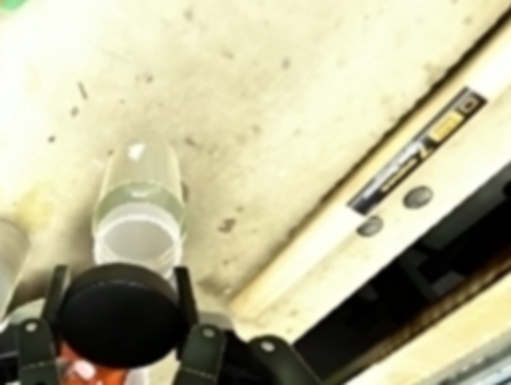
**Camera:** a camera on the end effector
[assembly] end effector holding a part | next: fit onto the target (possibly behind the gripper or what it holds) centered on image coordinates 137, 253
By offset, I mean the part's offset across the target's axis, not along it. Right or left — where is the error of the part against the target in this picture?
Left

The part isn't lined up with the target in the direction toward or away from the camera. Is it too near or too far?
Too far

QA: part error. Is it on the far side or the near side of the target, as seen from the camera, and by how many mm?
Far side, 10.4 mm

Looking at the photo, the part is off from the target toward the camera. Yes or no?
No
